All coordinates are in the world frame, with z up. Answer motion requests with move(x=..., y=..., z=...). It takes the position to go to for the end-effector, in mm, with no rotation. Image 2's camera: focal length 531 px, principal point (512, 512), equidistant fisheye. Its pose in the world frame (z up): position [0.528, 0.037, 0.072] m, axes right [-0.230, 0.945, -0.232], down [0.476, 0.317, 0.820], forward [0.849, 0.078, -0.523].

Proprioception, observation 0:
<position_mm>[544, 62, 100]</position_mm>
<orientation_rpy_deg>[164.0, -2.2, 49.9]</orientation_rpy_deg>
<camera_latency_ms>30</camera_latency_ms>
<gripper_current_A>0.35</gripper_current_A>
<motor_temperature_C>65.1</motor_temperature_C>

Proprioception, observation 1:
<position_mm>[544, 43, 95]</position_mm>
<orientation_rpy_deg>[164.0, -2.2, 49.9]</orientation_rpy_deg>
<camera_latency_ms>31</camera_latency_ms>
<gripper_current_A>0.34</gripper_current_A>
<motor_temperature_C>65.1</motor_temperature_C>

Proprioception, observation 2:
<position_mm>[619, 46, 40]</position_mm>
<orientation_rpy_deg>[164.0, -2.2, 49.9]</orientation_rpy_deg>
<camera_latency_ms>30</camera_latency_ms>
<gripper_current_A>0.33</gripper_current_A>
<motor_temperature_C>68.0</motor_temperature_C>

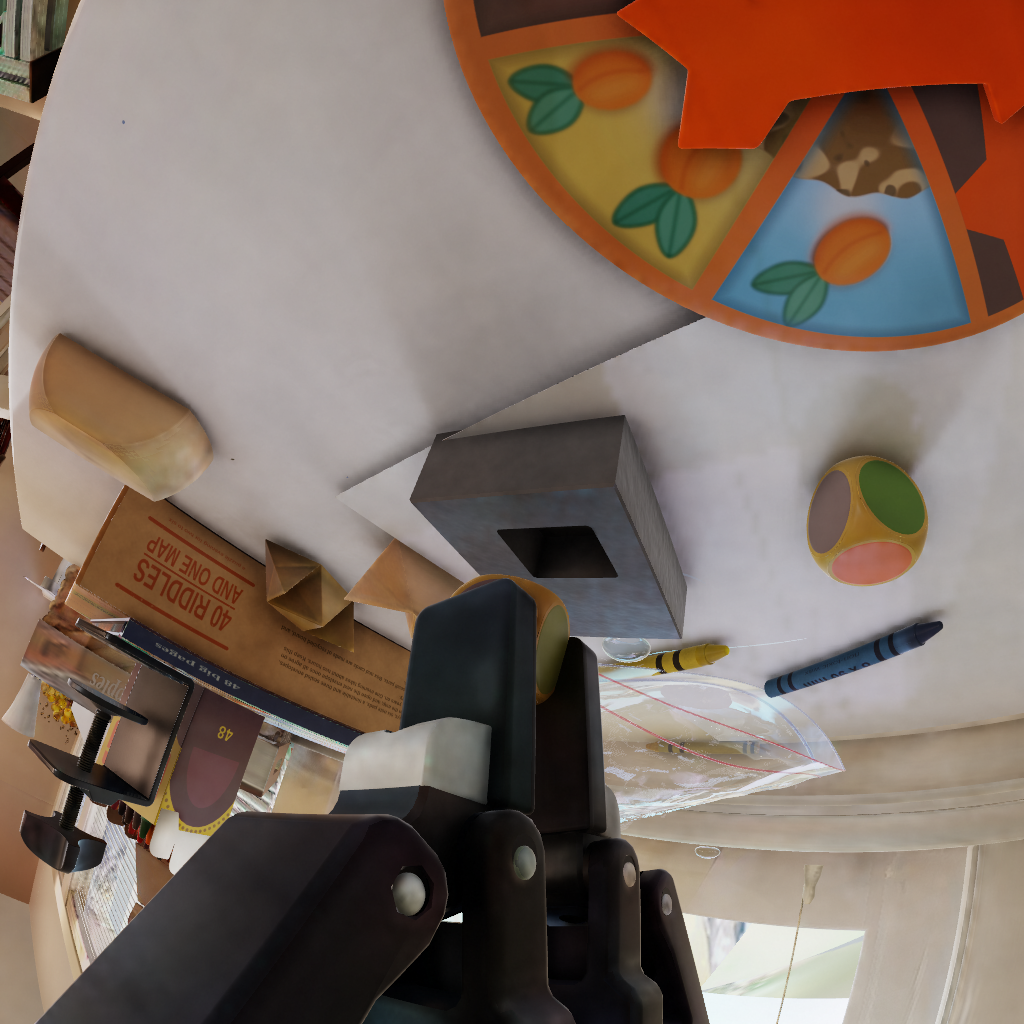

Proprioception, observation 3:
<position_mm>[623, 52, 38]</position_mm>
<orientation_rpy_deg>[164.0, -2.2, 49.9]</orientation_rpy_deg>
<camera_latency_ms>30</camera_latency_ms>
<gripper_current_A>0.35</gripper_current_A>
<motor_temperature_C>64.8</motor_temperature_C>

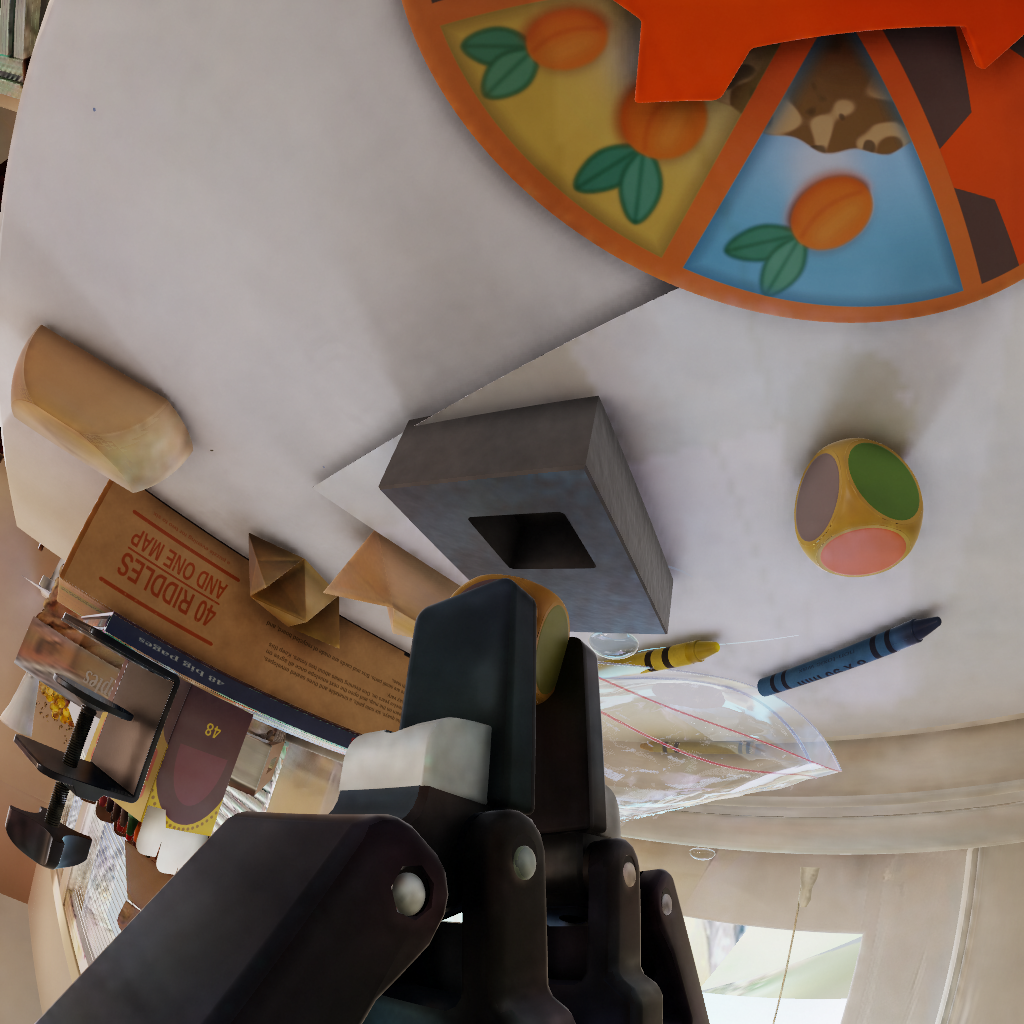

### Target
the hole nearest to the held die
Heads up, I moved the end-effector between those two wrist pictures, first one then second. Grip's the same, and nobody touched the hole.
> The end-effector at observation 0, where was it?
[544, 62, 100]

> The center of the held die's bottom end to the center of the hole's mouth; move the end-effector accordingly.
move(x=623, y=52, z=26)
